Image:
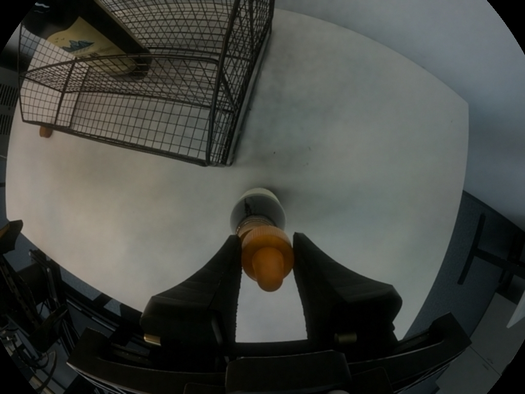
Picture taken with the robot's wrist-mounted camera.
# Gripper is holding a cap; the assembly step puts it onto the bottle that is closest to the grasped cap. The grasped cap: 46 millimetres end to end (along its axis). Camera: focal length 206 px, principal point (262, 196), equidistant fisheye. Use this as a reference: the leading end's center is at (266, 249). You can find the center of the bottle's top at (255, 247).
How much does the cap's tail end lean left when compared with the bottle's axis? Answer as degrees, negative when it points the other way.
-1

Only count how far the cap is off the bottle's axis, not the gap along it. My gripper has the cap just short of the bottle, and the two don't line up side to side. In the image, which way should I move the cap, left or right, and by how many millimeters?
Left, 7 mm

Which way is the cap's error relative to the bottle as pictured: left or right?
Right

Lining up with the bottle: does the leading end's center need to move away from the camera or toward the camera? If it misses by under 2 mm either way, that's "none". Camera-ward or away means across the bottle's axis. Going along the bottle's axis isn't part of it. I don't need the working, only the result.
none

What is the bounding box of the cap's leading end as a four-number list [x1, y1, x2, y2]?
[241, 225, 290, 271]

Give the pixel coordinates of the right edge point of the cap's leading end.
(291, 248)

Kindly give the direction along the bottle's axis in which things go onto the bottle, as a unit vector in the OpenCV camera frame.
[0.00, -0.12, 0.99]

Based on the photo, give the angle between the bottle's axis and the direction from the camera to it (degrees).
21°

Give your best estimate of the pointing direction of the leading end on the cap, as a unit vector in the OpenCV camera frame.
[-0.02, -0.10, 1.00]

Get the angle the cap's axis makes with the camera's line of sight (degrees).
20°

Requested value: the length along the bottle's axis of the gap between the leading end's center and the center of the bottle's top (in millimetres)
4 mm

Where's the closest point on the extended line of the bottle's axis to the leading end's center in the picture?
(255, 249)

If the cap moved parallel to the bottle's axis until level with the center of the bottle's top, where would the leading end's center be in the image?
(266, 246)
